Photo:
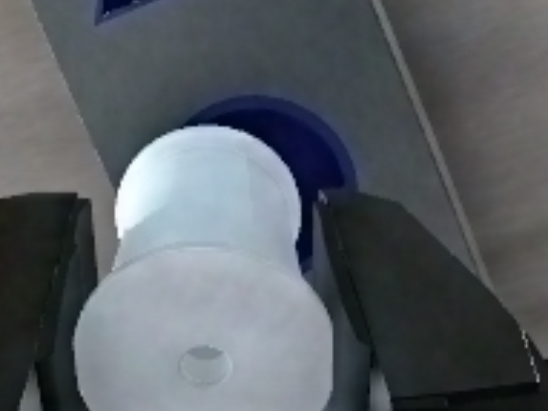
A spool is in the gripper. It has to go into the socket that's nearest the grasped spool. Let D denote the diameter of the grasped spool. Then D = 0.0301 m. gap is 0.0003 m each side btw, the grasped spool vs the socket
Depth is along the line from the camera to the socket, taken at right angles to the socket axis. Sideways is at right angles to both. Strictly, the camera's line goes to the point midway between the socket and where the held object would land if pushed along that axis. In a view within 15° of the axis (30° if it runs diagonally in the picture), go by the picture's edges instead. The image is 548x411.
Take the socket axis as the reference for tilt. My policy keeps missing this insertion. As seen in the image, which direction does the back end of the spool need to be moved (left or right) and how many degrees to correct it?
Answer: Left, 9 degrees

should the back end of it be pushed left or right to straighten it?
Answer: left

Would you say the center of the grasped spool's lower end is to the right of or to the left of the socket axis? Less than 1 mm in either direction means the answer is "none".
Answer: Left

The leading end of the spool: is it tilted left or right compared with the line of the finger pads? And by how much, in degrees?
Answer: Right, 1°
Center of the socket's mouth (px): (257, 192)
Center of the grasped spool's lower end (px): (208, 212)
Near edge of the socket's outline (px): (291, 115)
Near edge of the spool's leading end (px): (242, 131)
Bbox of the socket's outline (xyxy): [172, 108, 344, 270]
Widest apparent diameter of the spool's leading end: 183 px
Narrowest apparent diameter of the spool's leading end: 168 px
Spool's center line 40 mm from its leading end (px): (205, 329)
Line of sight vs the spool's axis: 21°
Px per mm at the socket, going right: 5.7
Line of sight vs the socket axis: 21°
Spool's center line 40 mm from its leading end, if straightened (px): (150, 326)
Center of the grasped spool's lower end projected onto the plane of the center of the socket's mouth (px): (220, 188)
